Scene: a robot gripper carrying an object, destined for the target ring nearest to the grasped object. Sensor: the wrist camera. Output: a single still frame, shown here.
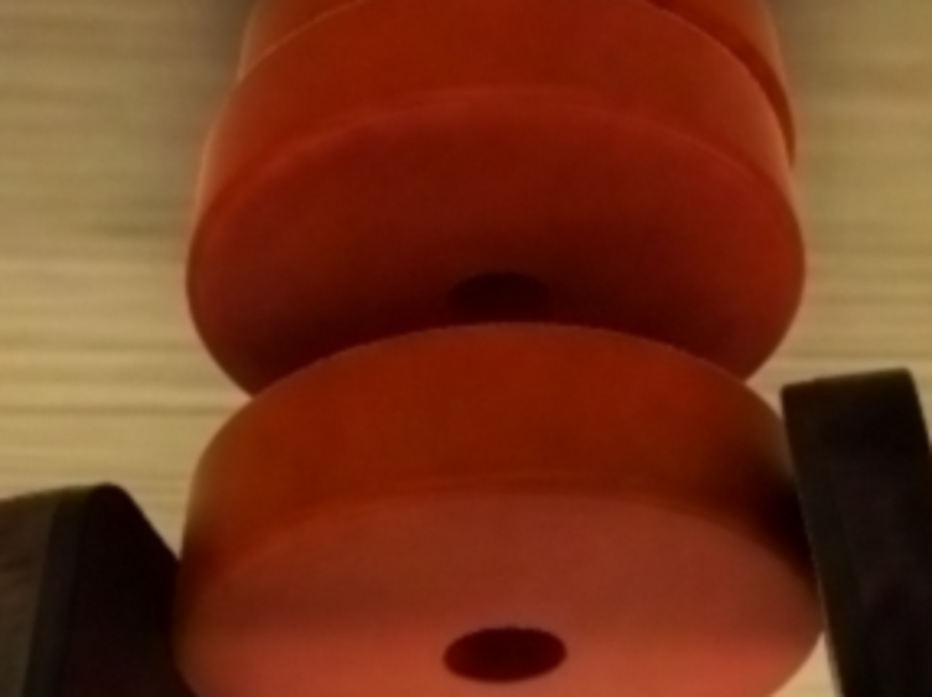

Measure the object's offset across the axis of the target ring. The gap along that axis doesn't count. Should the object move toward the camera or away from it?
toward

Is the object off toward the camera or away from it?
away
